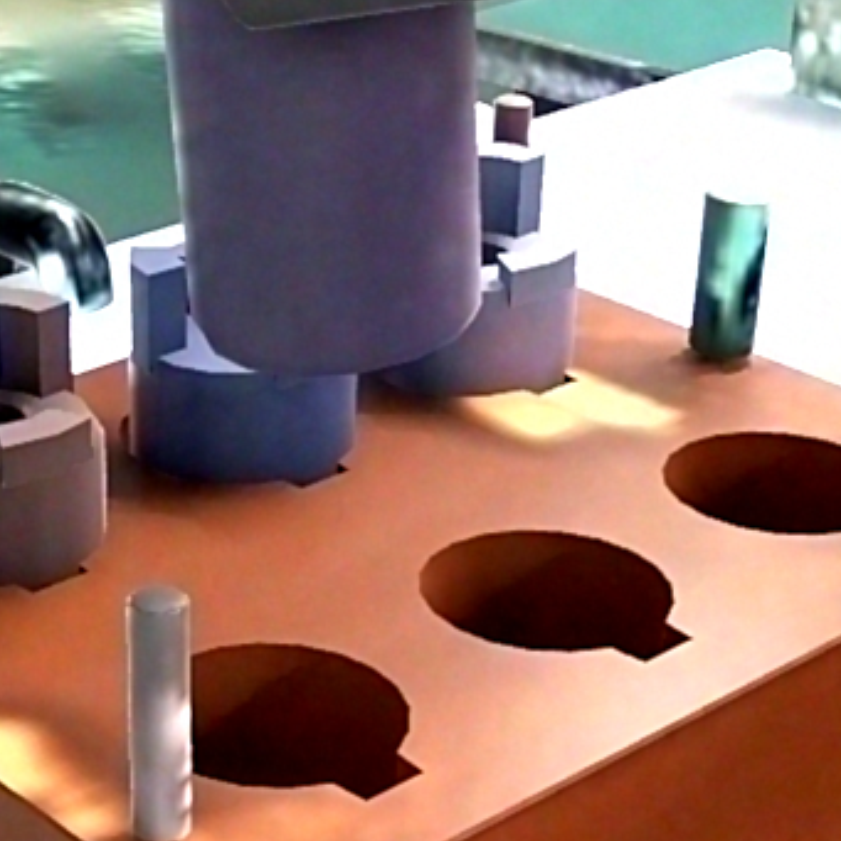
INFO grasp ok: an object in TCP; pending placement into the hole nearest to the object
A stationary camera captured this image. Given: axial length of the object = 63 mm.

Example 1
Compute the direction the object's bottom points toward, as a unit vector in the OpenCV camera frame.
[0.09, 0.84, 0.54]
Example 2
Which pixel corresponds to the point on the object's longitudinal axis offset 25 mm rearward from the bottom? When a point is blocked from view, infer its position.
(321, 79)
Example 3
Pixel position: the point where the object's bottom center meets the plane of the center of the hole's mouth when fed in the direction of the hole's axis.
(326, 657)
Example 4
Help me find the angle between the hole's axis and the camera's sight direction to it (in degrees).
58.0 degrees
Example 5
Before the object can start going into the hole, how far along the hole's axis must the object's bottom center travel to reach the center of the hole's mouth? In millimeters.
40.3 mm
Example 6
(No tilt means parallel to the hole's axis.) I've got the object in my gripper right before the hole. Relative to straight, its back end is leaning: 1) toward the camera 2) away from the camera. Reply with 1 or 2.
1
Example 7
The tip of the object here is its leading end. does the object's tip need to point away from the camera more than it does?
no
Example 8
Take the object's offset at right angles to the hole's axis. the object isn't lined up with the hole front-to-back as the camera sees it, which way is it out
back, away from the camera
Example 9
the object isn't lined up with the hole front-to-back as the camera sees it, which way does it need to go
forward, toward the camera
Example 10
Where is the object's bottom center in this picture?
(335, 314)
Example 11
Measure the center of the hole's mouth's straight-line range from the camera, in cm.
25.1 cm
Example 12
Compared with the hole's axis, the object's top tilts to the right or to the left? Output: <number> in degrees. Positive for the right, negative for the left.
-4.4
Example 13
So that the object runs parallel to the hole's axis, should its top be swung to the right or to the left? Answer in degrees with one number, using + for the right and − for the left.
4.4
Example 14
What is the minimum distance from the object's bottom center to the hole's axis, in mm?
13.7 mm
